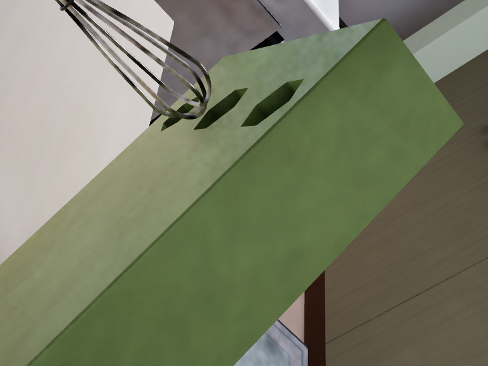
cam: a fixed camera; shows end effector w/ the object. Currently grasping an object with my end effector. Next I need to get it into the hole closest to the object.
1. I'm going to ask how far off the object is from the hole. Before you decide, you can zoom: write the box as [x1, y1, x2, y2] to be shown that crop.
[0, 0, 300, 300]
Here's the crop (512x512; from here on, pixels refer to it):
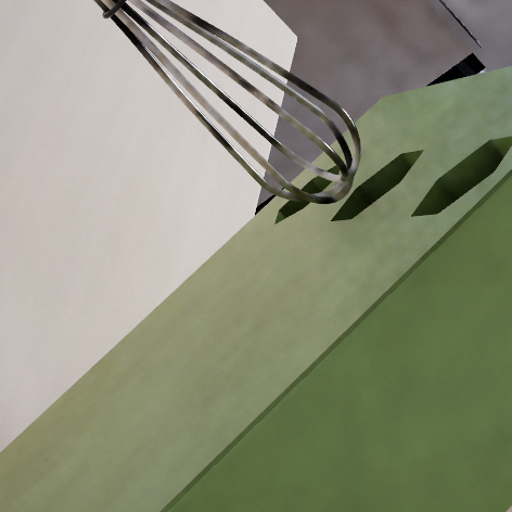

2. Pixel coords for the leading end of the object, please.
[350, 187]

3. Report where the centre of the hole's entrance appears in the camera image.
[377, 185]

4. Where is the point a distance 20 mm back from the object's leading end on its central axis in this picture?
[259, 111]

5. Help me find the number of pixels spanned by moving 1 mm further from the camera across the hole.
1.3

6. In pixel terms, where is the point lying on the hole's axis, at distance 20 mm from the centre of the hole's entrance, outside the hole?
[299, 92]

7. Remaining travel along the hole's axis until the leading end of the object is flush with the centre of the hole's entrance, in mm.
2.6 mm

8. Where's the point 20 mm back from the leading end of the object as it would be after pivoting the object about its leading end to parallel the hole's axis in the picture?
[272, 93]

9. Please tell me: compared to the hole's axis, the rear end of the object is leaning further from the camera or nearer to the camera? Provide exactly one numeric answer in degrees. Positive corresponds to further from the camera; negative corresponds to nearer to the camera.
-7

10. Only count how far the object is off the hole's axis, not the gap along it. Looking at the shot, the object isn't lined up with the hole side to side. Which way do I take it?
Right

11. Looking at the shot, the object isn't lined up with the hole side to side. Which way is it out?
Left
